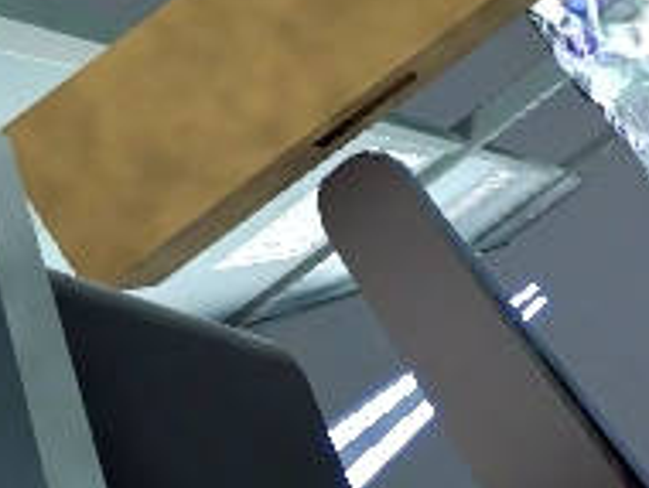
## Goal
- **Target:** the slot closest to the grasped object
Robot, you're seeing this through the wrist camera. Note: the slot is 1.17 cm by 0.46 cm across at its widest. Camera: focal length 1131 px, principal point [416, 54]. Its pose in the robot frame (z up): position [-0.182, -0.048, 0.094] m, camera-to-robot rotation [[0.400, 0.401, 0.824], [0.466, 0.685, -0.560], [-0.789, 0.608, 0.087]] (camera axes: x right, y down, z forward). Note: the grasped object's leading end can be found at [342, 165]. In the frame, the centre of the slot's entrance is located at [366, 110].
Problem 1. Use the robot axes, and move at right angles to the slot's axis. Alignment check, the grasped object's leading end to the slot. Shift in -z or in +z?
-z

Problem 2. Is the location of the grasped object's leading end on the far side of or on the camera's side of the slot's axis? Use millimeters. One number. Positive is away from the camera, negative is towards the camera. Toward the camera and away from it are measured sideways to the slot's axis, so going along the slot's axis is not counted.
3

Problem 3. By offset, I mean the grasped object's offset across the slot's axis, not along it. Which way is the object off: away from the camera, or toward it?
away

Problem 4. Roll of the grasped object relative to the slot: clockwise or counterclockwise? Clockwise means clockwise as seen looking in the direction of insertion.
counterclockwise

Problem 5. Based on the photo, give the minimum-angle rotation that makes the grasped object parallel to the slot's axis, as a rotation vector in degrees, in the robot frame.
[0, 0, -1]

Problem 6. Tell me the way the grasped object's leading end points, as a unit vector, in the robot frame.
[-0.36, -0.93, 0.00]

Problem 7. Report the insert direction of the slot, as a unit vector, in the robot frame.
[-0.37, -0.93, 0.00]
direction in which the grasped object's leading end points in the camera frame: [-0.58, -0.78, 0.23]
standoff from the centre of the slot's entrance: 2 mm
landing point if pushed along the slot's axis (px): [328, 144]
